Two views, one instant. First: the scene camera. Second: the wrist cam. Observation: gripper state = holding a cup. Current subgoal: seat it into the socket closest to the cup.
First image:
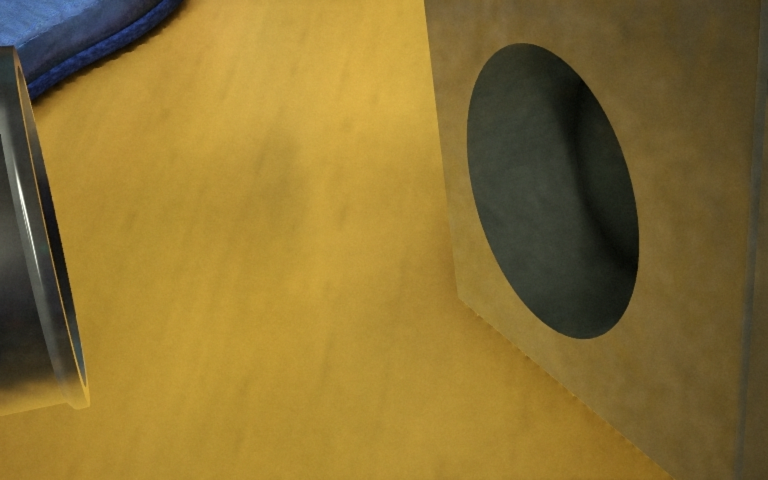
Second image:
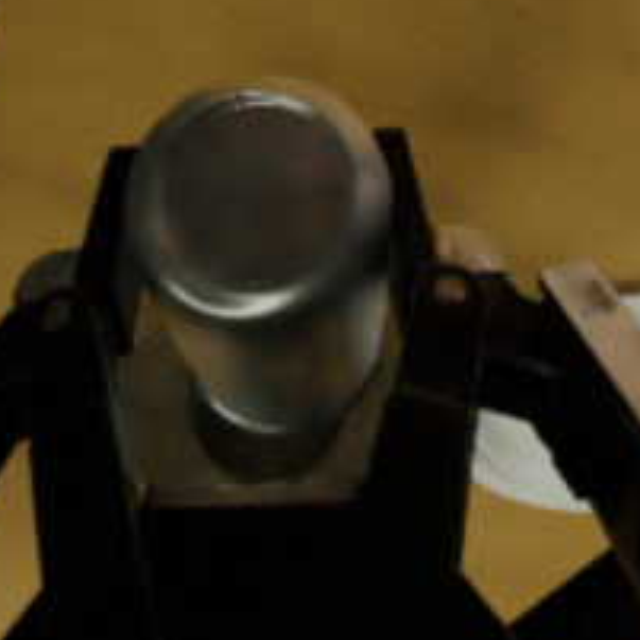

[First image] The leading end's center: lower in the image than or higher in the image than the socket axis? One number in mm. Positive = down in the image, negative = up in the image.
-16.5

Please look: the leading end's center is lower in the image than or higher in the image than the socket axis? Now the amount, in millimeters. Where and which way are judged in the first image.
Higher, 16.5 mm

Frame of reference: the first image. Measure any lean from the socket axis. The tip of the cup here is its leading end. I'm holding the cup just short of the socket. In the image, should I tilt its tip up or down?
Up

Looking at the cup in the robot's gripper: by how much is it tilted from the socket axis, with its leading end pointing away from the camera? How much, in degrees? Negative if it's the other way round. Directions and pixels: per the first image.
4.6

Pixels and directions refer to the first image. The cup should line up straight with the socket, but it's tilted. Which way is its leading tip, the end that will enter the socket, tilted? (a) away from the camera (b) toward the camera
a

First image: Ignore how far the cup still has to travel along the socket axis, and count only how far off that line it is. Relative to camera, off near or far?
Near

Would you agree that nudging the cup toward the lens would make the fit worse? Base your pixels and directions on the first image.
Yes
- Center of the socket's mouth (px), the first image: (538, 195)
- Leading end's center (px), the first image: (54, 229)
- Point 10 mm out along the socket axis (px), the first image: (494, 208)
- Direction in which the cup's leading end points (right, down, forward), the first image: [0.91, -0.19, 0.37]
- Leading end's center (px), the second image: (282, 315)
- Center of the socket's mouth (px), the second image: (267, 388)
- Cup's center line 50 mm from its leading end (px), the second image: (267, 247)
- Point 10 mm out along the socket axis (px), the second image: (264, 378)
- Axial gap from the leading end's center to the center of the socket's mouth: 86.7 mm
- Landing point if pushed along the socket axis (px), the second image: (302, 419)
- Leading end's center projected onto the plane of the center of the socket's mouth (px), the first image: (519, 113)
